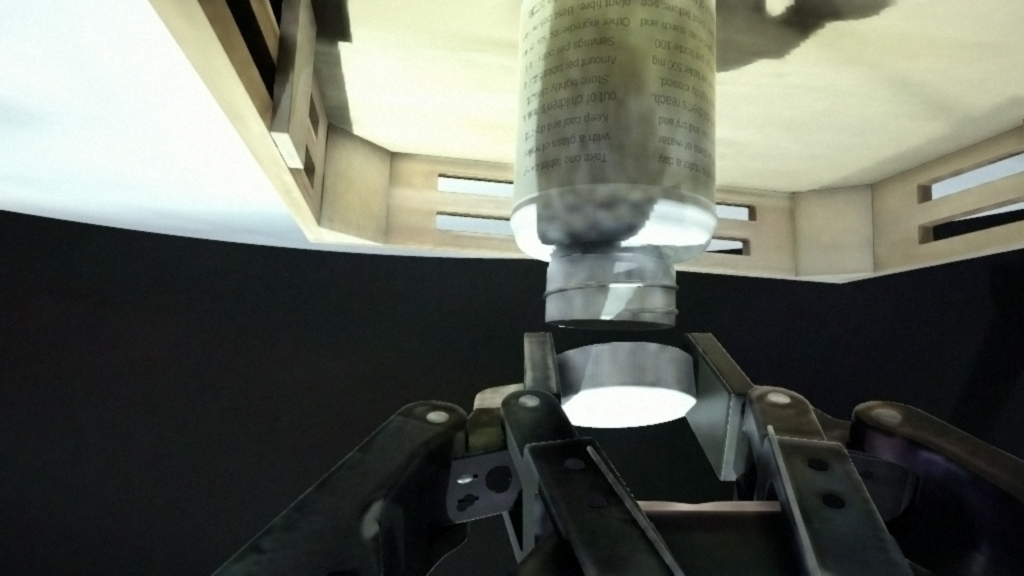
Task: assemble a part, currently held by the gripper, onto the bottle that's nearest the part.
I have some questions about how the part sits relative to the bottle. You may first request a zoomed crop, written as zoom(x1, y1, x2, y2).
zoom(500, 200, 740, 440)
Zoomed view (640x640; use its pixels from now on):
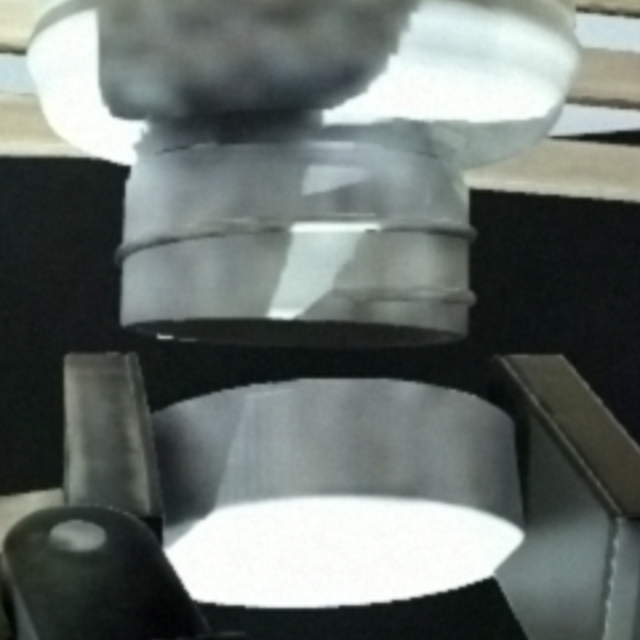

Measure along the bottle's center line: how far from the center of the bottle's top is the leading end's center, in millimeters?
11.6 mm

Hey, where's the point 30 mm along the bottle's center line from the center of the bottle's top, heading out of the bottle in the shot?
[285, 634]

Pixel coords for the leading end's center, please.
[312, 449]

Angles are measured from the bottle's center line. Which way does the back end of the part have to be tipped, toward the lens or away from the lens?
Away from the lens

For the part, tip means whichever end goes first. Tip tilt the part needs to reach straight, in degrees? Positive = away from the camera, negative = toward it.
-18°

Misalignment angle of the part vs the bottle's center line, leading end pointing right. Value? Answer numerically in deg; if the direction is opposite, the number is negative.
-5

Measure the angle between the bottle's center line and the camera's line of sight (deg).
85 degrees

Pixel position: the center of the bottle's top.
[291, 333]

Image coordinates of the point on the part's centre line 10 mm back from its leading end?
[319, 546]

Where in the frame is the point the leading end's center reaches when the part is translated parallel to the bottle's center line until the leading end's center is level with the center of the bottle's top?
[314, 334]

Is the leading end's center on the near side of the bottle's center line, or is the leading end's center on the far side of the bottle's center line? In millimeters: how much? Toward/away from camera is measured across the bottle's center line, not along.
Unclear from this view: somewhere between 7.0 mm to the near side and 7.0 mm to the far side. I'd look again from closer, or from another side.

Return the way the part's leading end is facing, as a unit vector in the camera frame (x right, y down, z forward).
[0.00, -0.90, 0.44]

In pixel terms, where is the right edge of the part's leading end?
[516, 439]

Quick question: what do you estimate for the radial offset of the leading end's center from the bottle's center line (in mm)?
2.3 mm
